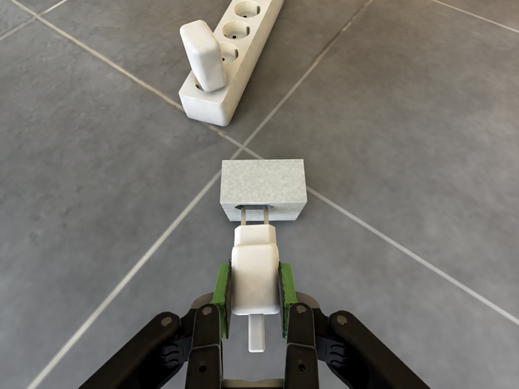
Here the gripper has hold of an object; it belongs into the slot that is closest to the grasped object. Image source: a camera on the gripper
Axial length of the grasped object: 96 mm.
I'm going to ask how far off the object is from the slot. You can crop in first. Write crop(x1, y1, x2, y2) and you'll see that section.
crop(160, 180, 350, 370)
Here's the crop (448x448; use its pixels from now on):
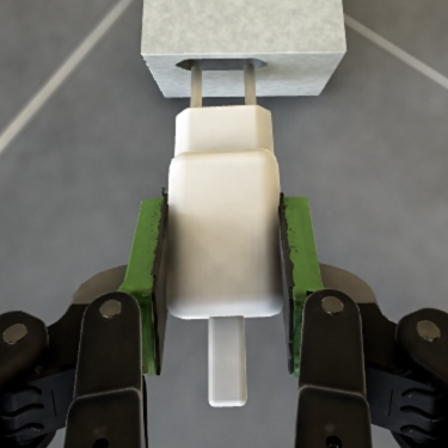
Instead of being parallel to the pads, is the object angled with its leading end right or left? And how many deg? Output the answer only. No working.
1° left
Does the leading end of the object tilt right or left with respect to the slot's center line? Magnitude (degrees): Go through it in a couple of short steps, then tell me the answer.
Leading end at (222,67)
50 mm back along its center line: (225,215)
If it were straight, that would be at (223,219)
The difference has a component of 1.5 px right
At about 3.28 px/mm, that's 1.5 / 3.28 = 0.5 mm
Its rear end leans asin(0.5 / 50) = 1° that way, so its leading end points left
Answer: 1° left
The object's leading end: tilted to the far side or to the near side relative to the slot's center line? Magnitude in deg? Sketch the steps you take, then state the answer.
If it were straight, the object would be seen about 73° from end-on
It's seen about 61° from end-on
Its rear end leans 73 - 61 = 12° to the near side, so its leading end points to the far side
Answer: 12° to the far side
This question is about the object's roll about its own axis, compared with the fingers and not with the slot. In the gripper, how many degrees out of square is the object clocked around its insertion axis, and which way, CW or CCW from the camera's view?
3° CCW
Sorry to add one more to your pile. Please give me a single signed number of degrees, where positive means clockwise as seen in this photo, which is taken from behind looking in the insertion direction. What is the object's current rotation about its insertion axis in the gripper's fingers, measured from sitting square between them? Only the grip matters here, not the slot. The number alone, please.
-3
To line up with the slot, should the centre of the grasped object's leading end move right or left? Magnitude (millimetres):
0.4 mm left
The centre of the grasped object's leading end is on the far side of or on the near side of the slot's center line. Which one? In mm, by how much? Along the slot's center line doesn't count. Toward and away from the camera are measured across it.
0.2 mm to the far side
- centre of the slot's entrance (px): (221,64)
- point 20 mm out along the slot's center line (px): (221,121)
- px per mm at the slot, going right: 2.9
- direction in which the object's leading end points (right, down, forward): [-0.03, -0.85, 0.53]
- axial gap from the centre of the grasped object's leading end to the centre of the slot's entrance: 0.9 mm
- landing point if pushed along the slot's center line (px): (222,64)
